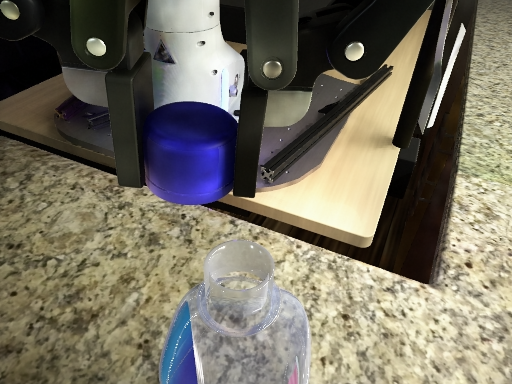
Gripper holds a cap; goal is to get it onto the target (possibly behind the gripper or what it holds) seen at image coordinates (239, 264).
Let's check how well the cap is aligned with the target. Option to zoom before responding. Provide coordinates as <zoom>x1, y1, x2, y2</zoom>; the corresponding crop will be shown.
<zoom>50, 70, 360, 380</zoom>
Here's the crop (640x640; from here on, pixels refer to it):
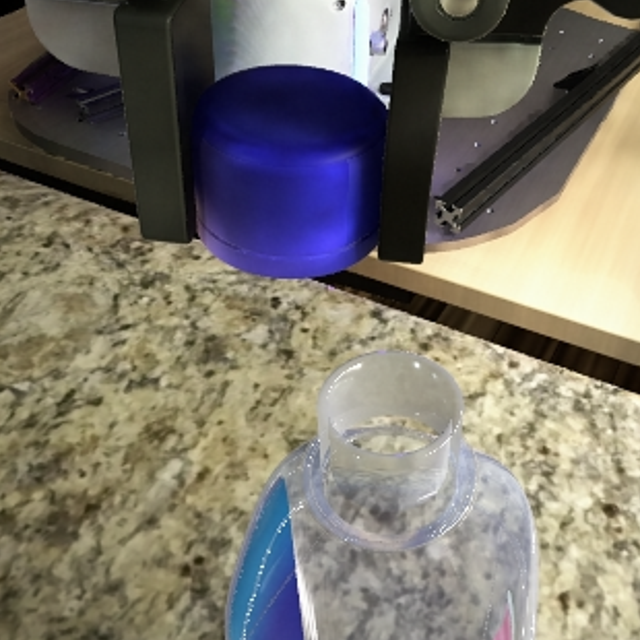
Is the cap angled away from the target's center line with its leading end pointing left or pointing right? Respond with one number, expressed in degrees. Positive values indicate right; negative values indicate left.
-3
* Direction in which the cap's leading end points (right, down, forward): [-0.10, 0.77, 0.63]
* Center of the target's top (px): [390, 402]
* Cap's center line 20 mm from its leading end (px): [292, 112]
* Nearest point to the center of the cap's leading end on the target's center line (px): [394, 283]
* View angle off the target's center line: 41 deg
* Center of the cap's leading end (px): [292, 218]
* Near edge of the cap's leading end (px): [289, 280]
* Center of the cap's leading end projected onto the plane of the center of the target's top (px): [300, 335]
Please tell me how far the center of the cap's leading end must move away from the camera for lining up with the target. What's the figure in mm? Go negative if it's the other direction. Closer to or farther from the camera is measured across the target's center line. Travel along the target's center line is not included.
-17.2
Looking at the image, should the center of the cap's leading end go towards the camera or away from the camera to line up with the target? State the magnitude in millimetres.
Towards, 17.2 mm
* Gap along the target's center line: 26.9 mm
